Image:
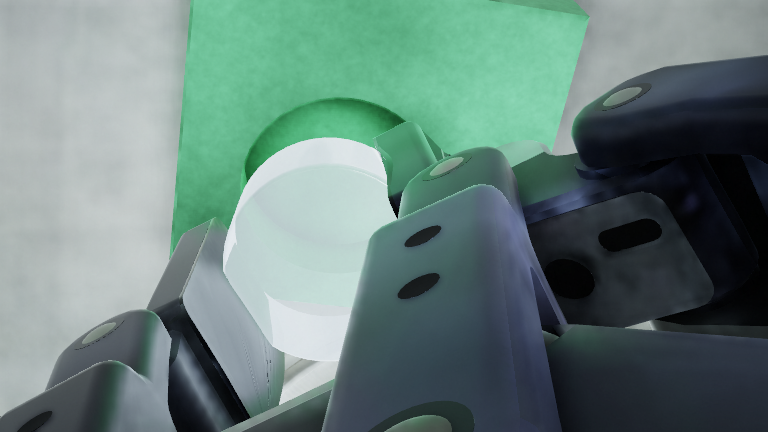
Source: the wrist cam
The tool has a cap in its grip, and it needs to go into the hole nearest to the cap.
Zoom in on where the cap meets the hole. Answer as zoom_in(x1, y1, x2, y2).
zoom_in(170, 10, 520, 360)
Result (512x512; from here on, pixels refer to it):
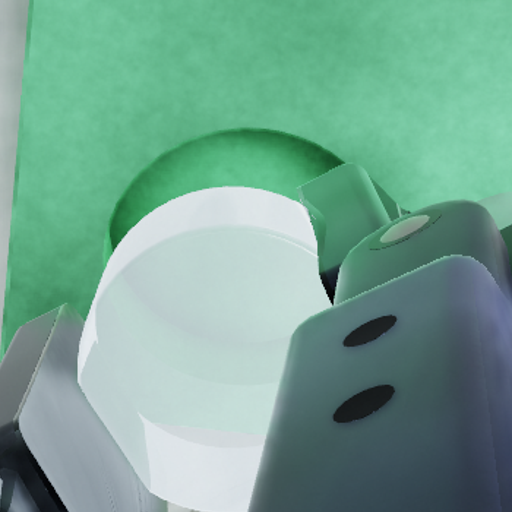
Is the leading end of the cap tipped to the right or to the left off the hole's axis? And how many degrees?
1° right
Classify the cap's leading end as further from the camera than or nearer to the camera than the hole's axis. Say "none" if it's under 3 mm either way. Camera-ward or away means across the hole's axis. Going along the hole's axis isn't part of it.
none
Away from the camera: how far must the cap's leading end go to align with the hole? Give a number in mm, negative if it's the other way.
0.2
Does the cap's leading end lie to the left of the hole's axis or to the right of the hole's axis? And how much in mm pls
1.9 mm left
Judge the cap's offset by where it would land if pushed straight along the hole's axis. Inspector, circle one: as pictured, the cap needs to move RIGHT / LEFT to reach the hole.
Right
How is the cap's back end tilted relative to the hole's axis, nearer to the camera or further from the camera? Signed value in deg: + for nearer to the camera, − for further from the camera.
11
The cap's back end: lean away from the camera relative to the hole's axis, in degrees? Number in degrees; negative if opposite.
-11
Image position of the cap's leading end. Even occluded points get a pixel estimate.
(233, 321)
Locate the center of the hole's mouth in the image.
(247, 262)
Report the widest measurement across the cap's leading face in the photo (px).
274
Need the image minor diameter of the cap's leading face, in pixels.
260
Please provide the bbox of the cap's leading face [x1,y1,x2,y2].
[95, 186, 369, 448]
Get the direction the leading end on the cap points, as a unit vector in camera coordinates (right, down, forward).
[-0.06, -0.28, 0.96]
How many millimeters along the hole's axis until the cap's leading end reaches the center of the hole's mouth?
14.6 mm
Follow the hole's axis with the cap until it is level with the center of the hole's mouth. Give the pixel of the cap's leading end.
(230, 261)
